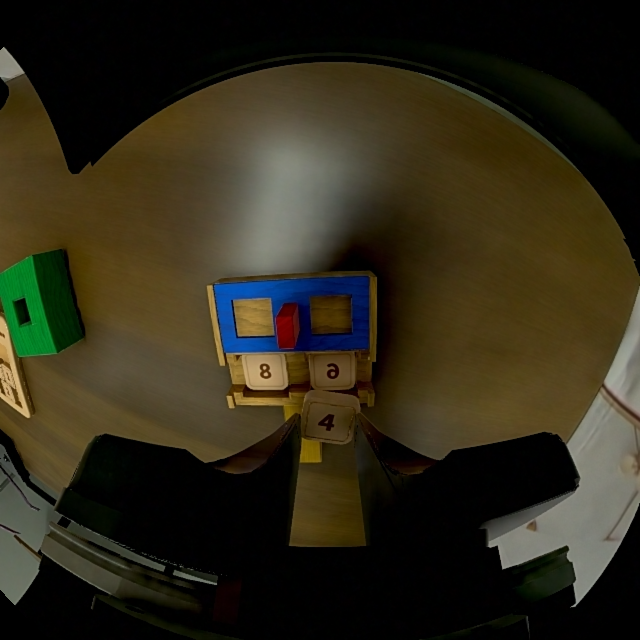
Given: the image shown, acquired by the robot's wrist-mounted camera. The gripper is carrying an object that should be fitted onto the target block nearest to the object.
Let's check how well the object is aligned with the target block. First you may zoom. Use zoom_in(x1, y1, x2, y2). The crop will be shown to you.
zoom_in(270, 320, 400, 450)
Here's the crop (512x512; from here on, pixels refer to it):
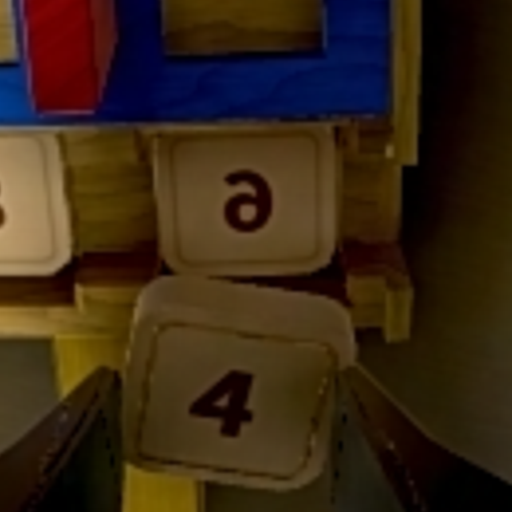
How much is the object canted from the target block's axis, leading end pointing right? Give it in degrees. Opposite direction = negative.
0
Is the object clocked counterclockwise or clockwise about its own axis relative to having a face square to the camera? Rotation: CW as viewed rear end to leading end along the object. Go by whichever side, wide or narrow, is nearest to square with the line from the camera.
clockwise
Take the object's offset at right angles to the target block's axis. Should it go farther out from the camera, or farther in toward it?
Farther in toward the camera, 8 mm.
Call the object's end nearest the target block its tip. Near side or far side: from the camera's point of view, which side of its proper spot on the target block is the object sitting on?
Far side
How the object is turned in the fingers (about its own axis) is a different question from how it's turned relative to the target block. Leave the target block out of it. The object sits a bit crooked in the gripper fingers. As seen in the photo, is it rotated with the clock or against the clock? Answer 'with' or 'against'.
with
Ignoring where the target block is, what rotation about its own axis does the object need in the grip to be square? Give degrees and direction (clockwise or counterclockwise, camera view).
12° counterclockwise
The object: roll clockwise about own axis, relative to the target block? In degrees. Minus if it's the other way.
13
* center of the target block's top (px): (246, 201)
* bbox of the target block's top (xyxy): [148, 113, 337, 281]
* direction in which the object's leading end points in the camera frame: [0.02, -0.30, 0.95]
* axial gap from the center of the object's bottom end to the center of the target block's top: 32 mm
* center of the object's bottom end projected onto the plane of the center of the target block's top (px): (230, 248)
